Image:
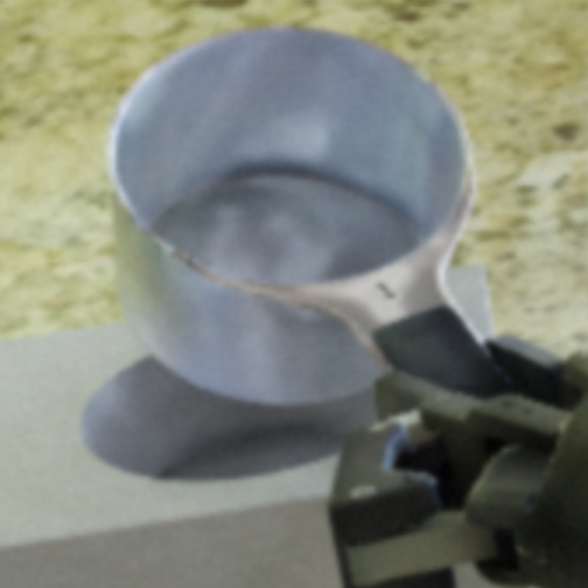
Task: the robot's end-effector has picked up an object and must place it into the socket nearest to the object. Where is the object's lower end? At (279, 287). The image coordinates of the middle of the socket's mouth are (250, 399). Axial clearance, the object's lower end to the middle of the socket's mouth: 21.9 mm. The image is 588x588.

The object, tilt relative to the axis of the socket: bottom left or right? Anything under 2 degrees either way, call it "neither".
left
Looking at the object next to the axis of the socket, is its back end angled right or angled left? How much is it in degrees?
right, 10 degrees
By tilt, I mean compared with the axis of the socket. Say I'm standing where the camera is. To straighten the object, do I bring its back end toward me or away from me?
Away
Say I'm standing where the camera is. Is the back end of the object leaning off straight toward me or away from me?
Toward
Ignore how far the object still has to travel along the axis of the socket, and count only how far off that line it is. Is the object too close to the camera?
No.
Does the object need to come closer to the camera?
Yes.
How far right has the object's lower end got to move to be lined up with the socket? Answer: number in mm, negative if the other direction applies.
-11.9
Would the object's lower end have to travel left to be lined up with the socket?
yes
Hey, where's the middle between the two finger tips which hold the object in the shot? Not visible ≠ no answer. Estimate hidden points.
(448, 399)
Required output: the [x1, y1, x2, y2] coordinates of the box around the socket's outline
[80, 320, 421, 481]
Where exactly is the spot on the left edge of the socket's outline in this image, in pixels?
(80, 430)
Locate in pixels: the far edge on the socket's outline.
(237, 327)
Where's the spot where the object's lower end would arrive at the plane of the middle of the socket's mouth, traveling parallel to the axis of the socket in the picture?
(294, 367)
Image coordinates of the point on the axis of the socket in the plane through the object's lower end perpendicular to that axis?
(235, 318)
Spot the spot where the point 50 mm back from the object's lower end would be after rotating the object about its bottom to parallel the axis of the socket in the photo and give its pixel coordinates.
(246, 100)
